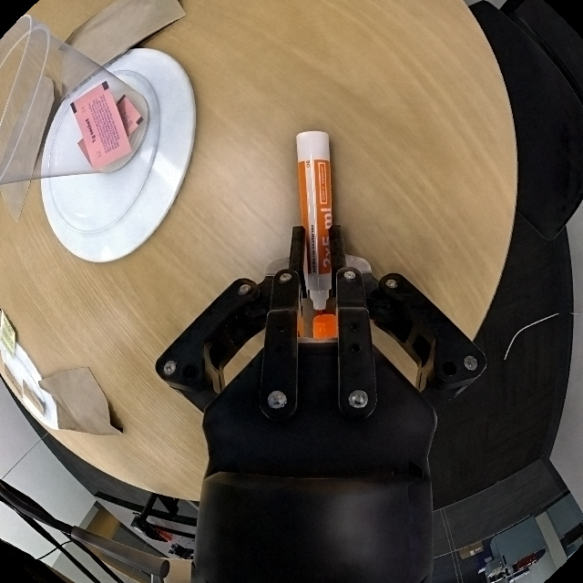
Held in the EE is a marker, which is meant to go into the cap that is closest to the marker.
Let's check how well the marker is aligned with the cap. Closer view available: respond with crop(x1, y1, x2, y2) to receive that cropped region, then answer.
crop(280, 250, 380, 350)
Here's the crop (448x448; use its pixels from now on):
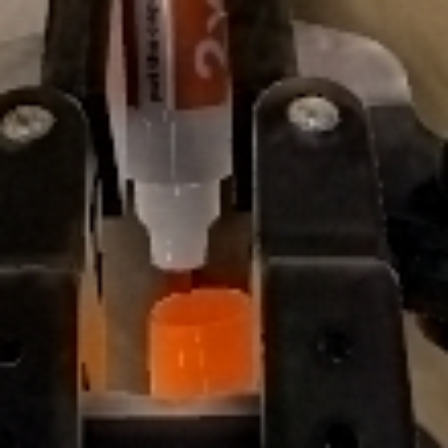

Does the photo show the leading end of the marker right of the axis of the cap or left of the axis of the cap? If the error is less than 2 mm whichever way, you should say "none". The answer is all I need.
Left

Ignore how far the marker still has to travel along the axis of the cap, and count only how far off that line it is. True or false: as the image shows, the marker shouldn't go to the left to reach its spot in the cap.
True

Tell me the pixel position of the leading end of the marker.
(179, 298)

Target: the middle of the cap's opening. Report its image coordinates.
(200, 307)

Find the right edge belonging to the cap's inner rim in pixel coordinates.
(245, 300)

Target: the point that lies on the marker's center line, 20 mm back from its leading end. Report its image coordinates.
(176, 162)

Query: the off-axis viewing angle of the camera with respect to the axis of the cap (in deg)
67.4

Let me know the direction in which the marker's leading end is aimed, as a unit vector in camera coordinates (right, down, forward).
[0.05, 0.96, 0.29]

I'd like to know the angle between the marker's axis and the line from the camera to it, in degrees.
67.6

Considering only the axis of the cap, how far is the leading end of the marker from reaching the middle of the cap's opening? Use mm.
1.7 mm

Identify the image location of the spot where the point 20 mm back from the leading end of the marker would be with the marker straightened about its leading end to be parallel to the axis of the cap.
(160, 163)

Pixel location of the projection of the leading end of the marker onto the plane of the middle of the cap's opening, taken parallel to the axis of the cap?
(181, 309)
